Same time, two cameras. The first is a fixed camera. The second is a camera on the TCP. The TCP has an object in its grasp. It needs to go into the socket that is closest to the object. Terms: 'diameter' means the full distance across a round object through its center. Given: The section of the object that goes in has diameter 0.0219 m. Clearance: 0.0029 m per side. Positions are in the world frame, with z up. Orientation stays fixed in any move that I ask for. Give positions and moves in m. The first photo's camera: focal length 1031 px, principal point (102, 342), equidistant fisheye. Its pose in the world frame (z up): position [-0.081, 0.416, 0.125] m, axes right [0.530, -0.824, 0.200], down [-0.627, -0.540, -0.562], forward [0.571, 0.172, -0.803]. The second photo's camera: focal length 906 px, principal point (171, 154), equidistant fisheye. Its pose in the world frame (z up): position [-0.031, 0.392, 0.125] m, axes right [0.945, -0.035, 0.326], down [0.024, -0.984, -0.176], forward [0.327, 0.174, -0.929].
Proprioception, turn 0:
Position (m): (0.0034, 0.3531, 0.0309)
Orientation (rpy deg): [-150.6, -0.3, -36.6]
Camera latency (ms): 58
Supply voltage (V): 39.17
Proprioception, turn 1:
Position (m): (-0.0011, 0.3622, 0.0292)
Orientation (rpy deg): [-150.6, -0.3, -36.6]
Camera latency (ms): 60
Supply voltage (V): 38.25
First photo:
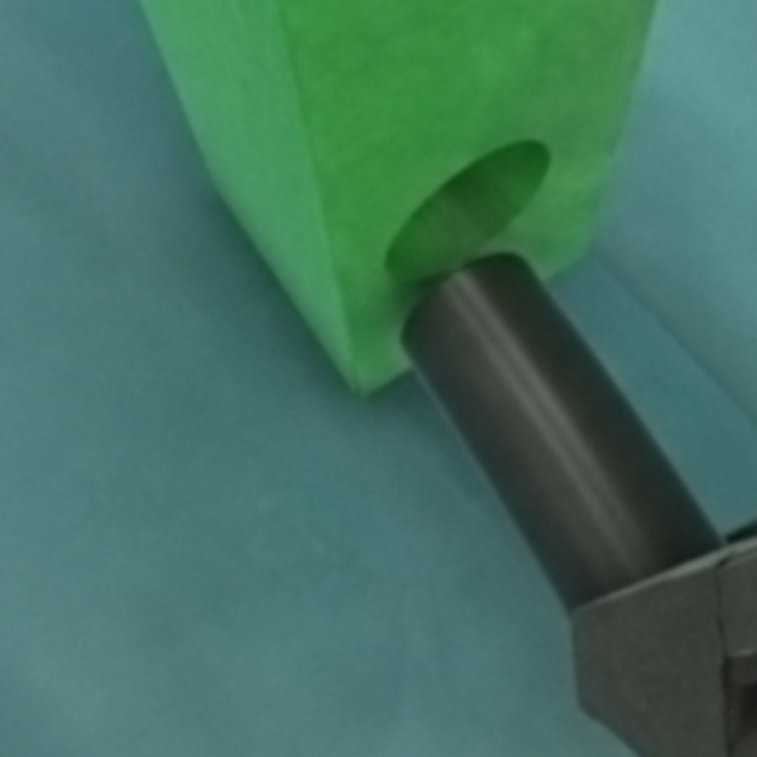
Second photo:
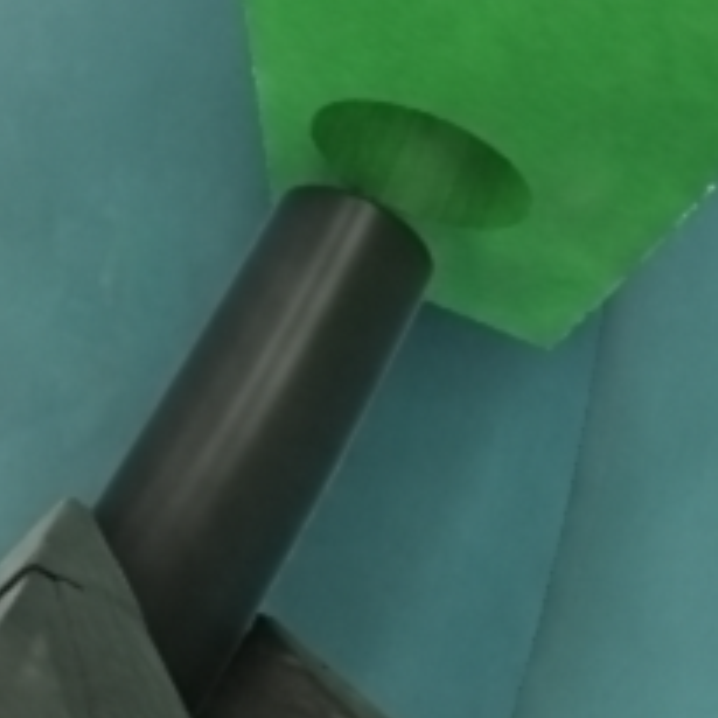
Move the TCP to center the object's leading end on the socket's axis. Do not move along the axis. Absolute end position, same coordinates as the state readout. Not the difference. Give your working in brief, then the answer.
Now at (-0.0011, 0.3622, 0.0292)
Move by (-0.0019, 0.0011, 0.0130)
x: -0.0011 - 0.0019 = -0.0030
y: 0.3622 + 0.0011 = 0.3633
z: 0.0292 + 0.0130 = 0.0422
Final answer: (-0.0030, 0.3633, 0.0422)
